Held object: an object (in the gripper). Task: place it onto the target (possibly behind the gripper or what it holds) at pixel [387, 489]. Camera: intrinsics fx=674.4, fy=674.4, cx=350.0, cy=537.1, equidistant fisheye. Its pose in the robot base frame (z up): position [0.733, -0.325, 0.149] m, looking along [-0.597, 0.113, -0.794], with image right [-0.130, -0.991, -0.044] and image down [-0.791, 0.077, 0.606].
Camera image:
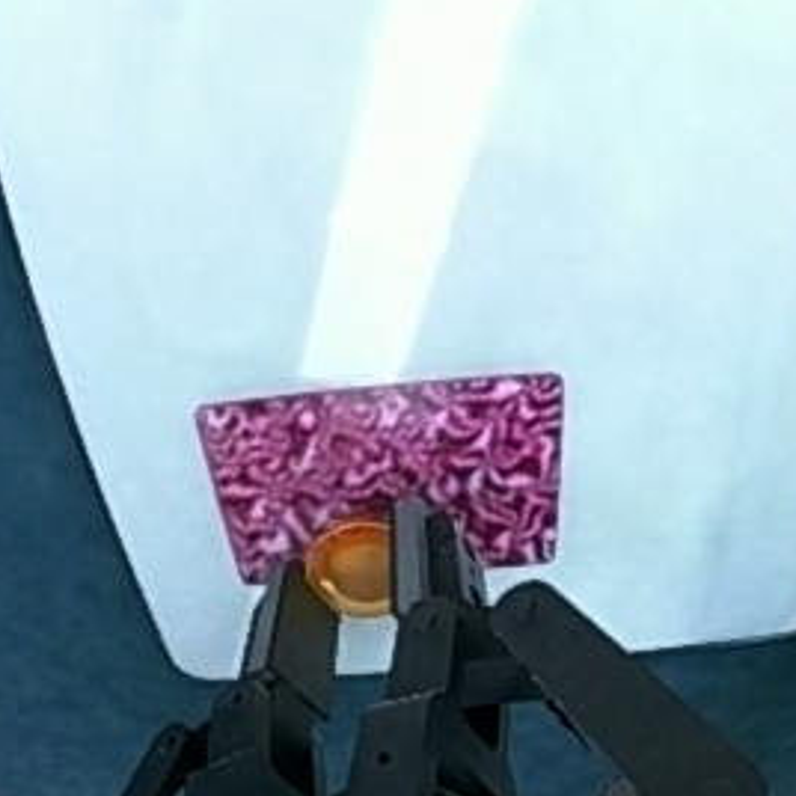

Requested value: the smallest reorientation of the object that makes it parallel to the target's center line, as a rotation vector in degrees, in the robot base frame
[0, 1, 0]
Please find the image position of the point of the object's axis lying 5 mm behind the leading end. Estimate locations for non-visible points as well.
(366, 575)
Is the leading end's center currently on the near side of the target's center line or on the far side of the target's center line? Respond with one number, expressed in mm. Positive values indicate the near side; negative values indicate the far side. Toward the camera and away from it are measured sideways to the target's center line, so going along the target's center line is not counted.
-14.2
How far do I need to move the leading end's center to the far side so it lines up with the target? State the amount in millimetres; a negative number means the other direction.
-14.2
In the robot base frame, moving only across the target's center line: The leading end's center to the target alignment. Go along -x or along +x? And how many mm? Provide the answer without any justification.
+x, 13.5 mm
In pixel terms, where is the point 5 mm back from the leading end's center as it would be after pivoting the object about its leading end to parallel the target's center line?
(367, 575)
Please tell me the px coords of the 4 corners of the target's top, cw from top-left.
(190, 406), (565, 371), (555, 564), (242, 587)
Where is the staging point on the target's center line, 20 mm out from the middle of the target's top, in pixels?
(387, 538)
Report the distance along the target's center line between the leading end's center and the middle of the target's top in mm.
11.3 mm
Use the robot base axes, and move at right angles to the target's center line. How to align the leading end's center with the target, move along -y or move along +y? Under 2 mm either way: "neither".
-y
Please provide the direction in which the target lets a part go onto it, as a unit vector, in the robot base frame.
[0.00, 0.00, -1.00]
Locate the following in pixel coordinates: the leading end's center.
(367, 562)
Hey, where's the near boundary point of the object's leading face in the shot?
(367, 514)
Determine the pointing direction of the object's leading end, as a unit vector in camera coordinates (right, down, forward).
[0.05, -0.62, 0.78]
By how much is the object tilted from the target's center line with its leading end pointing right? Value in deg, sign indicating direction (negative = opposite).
0
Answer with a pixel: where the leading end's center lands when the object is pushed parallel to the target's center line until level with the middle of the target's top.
(368, 534)
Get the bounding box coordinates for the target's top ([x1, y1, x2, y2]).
[190, 371, 565, 587]
